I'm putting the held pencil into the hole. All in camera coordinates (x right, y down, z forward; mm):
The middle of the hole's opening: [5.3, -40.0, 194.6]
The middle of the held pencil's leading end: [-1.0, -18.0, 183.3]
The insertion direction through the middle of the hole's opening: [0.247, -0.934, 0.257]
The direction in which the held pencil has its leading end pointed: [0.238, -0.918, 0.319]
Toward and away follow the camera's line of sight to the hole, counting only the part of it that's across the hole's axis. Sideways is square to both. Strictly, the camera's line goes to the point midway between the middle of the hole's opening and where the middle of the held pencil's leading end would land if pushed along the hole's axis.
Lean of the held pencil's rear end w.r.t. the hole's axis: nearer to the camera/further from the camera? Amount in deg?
nearer, 4 degrees
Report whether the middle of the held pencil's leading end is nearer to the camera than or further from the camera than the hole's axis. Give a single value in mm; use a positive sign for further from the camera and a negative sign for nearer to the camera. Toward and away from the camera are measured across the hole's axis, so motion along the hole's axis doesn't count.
-5
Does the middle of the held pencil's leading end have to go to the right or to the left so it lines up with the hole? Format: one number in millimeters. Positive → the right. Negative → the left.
1
